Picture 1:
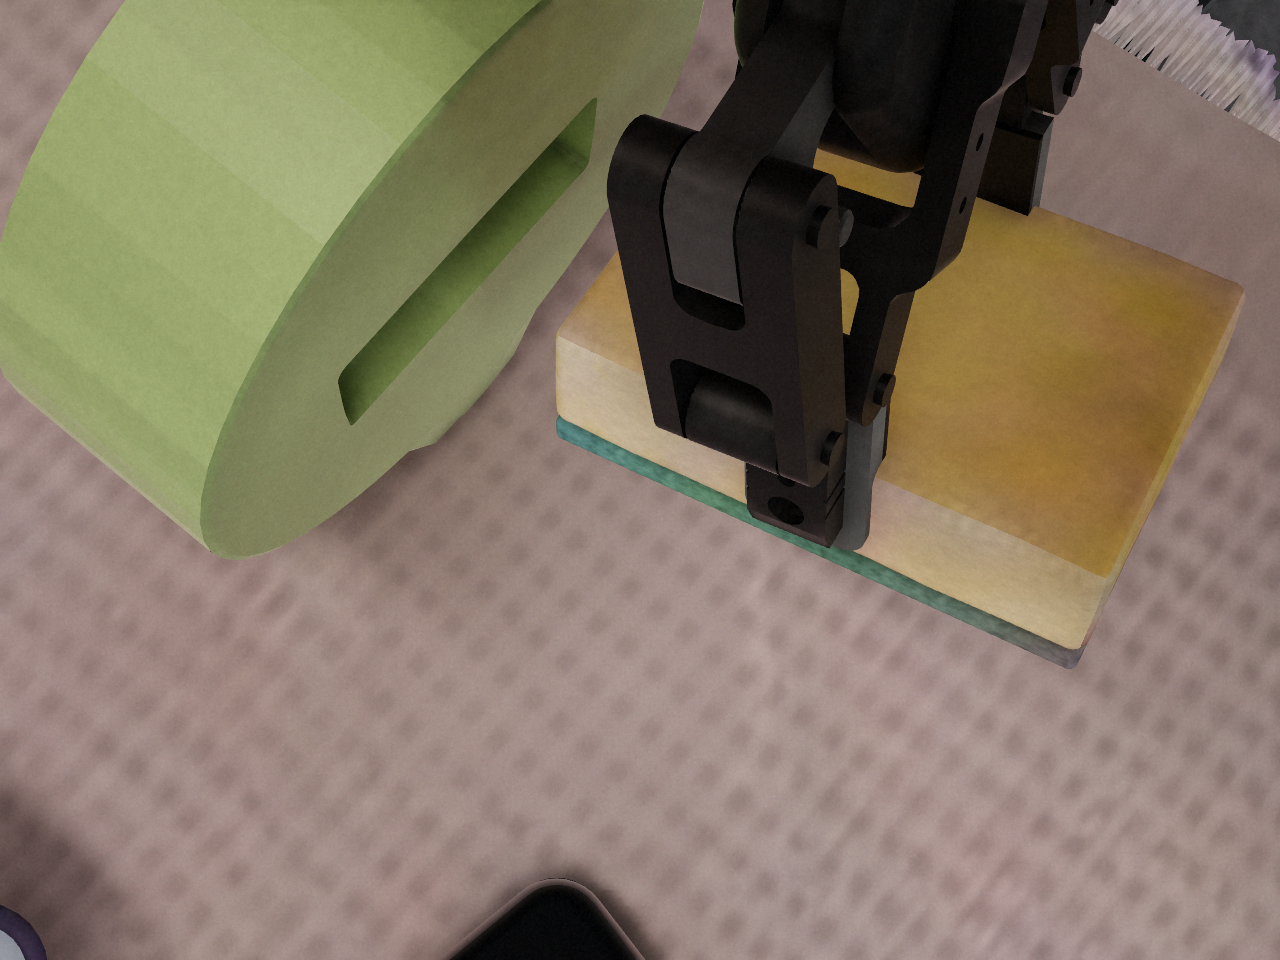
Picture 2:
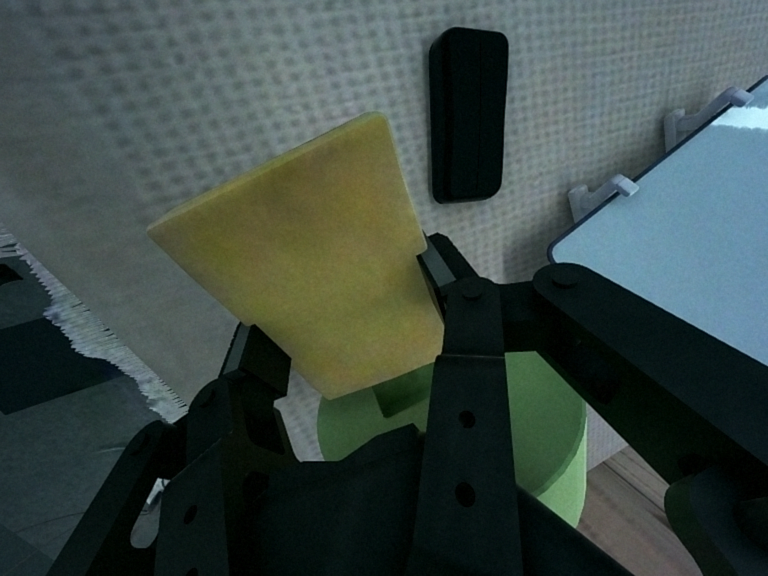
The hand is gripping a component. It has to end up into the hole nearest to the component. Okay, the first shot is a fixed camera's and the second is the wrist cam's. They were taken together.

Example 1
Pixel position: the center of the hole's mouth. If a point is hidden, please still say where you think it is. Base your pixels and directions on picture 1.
(471, 262)
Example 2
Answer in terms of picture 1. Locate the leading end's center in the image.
(645, 258)
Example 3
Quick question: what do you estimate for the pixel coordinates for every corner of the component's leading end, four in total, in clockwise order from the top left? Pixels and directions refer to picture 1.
(736, 86), (729, 196), (551, 436), (545, 332)
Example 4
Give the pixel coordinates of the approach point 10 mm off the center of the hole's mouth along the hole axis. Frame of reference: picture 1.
(513, 295)
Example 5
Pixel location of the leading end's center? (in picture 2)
(388, 356)
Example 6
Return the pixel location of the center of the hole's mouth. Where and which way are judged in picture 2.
(431, 372)
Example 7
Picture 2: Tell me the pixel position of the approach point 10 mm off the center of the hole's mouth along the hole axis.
(427, 359)
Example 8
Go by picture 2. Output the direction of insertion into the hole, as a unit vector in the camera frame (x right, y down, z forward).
[0.29, 0.89, 0.35]
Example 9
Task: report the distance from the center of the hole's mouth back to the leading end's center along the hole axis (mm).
24.1 mm
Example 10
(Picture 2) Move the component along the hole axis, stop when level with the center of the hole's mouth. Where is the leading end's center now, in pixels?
(400, 390)
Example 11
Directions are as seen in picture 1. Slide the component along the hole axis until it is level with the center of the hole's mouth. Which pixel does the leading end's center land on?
(545, 179)
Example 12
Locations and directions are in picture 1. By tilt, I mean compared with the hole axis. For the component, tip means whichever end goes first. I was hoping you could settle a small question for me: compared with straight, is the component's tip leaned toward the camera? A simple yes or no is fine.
No
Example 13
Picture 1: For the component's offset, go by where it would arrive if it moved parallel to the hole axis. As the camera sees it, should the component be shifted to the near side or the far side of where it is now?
the near side
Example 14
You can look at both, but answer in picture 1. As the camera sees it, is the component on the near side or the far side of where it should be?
the far side
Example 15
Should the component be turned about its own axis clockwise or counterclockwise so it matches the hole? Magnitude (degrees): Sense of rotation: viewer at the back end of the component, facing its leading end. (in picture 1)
Counterclockwise, 15°
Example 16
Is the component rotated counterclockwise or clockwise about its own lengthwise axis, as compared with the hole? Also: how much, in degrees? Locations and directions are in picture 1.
Clockwise, 15°
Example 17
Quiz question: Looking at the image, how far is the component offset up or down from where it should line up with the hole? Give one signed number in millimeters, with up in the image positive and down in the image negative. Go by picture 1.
+20.3 mm
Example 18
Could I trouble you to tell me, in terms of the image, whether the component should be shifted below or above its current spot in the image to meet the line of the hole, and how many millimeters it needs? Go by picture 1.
Below, 20.3 mm
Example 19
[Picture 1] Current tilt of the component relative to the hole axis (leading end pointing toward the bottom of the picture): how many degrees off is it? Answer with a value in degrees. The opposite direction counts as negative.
14
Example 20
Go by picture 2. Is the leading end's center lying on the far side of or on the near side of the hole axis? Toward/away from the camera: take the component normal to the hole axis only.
Near side
